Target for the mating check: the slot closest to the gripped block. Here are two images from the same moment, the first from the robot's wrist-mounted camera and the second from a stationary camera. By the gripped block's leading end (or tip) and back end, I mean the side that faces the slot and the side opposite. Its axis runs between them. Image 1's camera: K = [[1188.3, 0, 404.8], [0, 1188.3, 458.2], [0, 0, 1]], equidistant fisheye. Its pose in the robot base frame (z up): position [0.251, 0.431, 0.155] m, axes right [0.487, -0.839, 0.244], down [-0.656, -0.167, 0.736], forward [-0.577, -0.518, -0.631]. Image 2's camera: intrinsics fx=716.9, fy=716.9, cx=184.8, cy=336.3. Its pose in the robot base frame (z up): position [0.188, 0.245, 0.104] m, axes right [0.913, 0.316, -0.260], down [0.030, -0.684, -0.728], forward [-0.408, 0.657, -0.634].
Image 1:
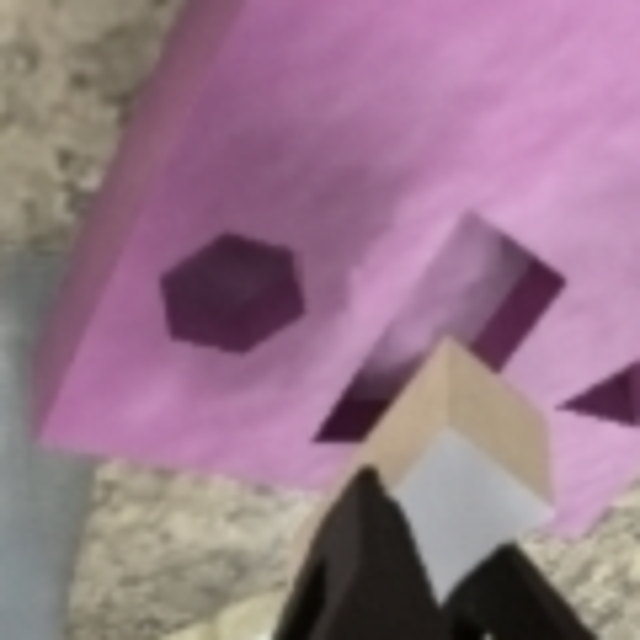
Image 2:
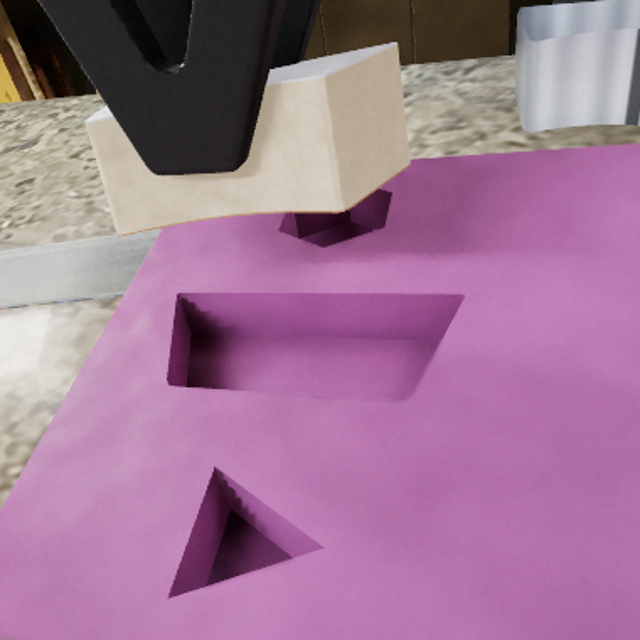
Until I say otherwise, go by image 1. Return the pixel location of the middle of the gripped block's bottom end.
(423, 470)

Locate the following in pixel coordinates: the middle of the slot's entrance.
(445, 350)

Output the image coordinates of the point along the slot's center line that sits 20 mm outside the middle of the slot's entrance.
(481, 440)

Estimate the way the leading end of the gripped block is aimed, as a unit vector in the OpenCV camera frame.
[0.02, -0.71, 0.70]

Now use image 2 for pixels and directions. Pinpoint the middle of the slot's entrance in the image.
(295, 339)

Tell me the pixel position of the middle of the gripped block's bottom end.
(244, 203)

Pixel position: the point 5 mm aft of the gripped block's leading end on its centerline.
(237, 172)

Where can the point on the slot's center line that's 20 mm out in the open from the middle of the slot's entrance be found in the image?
(273, 242)

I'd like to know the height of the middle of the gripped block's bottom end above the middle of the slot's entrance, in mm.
22.3 mm

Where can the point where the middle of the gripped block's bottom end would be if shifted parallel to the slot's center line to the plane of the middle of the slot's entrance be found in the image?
(270, 309)

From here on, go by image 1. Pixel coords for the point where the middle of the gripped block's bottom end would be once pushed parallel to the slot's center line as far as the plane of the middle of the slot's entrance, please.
(388, 367)

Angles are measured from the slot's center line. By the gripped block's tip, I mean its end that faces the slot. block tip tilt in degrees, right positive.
14

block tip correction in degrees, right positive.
-14

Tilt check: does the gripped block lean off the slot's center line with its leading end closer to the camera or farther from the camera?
farther

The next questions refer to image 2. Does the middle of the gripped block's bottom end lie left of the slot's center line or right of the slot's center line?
left
